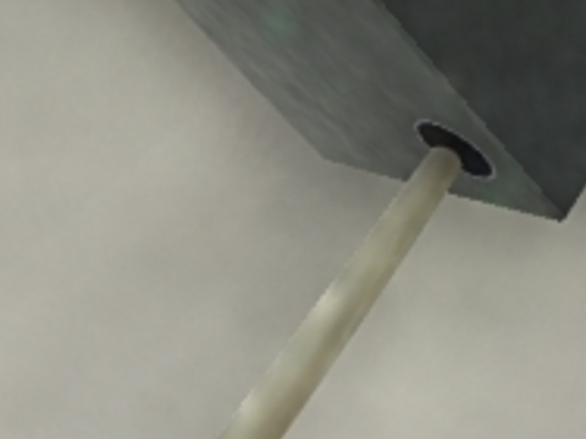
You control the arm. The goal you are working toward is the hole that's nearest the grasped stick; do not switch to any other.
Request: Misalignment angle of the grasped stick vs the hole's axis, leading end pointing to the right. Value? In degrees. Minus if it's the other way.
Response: -1

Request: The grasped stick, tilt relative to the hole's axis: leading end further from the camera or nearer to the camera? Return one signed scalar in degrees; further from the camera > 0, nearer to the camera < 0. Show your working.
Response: If it were straight, the grasped stick would be seen about 72° from end-on
It's seen about 62° from end-on
Its rear end leans 72 - 62 = 10° nearer to the camera, so its leading end points further from the camera
Final answer: 10

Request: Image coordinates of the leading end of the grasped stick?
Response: (449, 154)

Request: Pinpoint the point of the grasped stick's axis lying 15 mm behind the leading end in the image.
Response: (369, 270)

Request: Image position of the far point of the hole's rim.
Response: (447, 161)

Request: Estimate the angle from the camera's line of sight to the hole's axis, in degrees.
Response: 71

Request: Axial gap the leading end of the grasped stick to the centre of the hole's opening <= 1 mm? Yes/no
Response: Yes

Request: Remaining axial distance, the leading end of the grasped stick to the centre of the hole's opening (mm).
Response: 0.7 mm

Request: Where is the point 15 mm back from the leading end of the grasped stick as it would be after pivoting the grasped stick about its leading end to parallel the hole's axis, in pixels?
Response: (363, 275)

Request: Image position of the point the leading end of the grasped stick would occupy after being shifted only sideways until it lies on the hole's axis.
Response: (451, 155)

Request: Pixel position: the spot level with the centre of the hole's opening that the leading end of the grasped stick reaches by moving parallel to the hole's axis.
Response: (453, 149)
